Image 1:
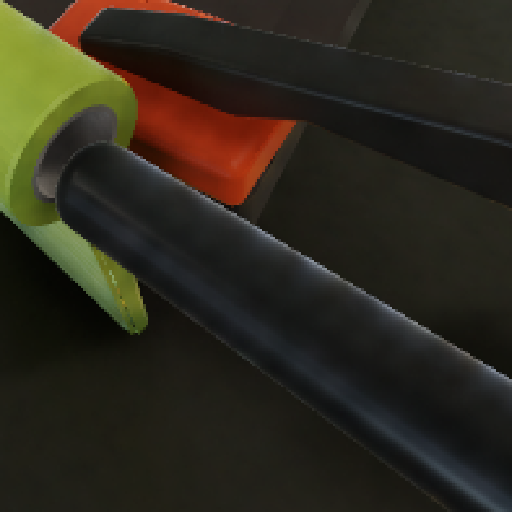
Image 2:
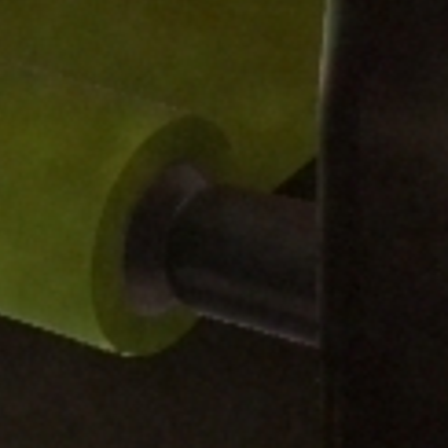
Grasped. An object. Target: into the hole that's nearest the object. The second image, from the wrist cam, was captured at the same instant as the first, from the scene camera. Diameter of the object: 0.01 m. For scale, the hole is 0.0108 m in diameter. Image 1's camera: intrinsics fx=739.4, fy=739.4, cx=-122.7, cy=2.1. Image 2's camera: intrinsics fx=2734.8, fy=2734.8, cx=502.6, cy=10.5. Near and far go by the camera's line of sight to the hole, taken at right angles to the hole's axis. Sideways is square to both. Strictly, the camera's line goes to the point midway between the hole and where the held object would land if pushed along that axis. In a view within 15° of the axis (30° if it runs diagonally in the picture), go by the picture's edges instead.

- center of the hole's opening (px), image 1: (76,154)
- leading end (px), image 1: (75,173)
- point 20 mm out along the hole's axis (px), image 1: (246,289)
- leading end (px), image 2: (188,241)
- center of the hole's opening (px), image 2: (167,236)
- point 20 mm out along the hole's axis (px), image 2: (393,306)
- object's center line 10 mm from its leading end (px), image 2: (294,268)
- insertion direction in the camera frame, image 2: [-0.86, -0.21, 0.46]
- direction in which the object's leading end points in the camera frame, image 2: [-0.83, -0.16, 0.53]
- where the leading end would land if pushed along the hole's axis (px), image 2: (182,239)
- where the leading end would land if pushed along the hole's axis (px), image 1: (71,170)
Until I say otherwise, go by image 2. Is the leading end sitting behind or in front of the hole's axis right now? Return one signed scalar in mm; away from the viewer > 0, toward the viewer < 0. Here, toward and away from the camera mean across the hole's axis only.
2.1
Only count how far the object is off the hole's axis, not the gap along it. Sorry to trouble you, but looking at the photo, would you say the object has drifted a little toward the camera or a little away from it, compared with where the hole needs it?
away
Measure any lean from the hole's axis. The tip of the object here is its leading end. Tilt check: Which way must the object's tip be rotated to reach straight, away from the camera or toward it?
The tip must be rotated 5° toward the camera.
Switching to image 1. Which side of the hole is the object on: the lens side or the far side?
the far side
